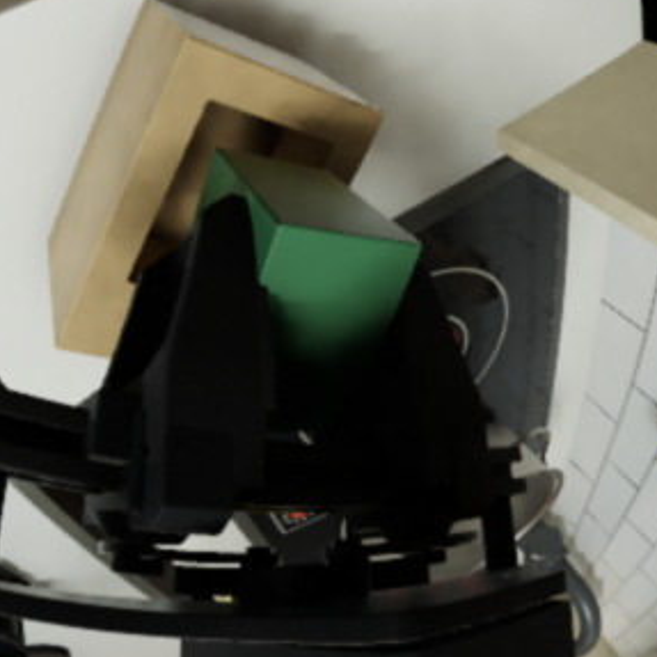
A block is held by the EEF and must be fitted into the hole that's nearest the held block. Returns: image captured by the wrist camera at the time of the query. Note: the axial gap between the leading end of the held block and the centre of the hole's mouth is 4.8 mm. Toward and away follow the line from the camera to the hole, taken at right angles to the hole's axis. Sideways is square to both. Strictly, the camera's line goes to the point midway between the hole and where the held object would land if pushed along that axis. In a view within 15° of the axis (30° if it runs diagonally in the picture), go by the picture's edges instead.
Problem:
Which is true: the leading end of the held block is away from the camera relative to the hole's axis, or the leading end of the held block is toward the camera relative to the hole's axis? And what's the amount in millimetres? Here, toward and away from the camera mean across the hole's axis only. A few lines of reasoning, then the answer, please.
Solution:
Leading end at [246, 243], hole at [231, 214]
Gap along the axis ≈ 4.8 mm
Pushed straight in, it lands at [238, 231]
Its miss has a component of 18.3 px away from the camera
Scale that way ≈ 3.79 px/mm
Offset = 18.3 / 3.79 = 4.8 mm
Answer: away, 4.8 mm

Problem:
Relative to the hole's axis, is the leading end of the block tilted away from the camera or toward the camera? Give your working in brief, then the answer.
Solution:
Leading end at [246, 243]
30 mm back along its center line: [297, 319]
If it were straight, that would be at [303, 333]
The difference has a component of 14.1 px toward the camera
At about 3.96 px/mm, that's 14.1 / 3.96 = 3.6 mm
Its back end leans asin(3.6 / 30) = 7° that way, so its leading end points away from the camera
Answer: away

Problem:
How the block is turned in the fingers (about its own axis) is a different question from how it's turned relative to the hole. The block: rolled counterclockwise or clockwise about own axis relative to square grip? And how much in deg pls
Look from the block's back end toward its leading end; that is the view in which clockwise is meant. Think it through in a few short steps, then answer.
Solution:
Across its leading end, its midline runs from [220, 319] to [273, 158]
Square in the fingers, that would run from [210, 317] to [284, 161]
So it's rolled about 7° counterclockwise
Answer: counterclockwise, 7°

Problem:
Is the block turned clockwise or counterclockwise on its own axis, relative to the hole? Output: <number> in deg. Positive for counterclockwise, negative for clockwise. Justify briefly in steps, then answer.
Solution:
Across its leading end, its midline runs from [220, 319] to [273, 158]
Matched to the hole, that would run from [211, 317] to [283, 161]
So it's rolled about 6° counterclockwise
Answer: 6
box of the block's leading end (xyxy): [164, 145, 328, 324]
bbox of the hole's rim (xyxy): [125, 98, 336, 307]
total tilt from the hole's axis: 7°
